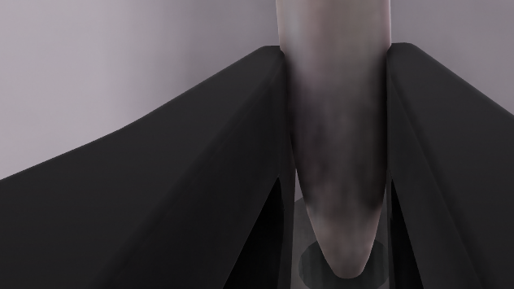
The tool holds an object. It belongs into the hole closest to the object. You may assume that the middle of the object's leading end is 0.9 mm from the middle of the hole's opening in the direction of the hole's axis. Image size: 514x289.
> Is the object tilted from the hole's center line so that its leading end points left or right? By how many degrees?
0°

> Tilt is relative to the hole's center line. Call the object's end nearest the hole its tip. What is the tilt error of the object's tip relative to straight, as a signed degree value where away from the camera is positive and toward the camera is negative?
-4°

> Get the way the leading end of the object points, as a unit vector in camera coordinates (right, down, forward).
[0.04, 0.91, 0.41]

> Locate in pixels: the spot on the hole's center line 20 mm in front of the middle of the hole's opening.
(336, 116)

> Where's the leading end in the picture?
(348, 268)

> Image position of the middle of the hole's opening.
(345, 264)

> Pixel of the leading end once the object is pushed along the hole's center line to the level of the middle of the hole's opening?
(348, 274)

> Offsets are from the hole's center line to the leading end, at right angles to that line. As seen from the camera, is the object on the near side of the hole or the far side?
near

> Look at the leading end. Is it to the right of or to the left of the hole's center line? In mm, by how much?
right, 0.3 mm

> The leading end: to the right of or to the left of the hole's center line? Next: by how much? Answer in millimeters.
right, 0.3 mm

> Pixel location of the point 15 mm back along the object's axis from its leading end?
(341, 153)

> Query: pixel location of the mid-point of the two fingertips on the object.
(339, 96)

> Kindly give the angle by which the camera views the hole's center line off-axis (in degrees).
47°

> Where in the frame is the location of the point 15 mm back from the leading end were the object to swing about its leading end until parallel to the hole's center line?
(341, 159)

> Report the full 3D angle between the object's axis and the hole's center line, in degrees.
4°

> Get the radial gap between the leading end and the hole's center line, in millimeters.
1.8 mm
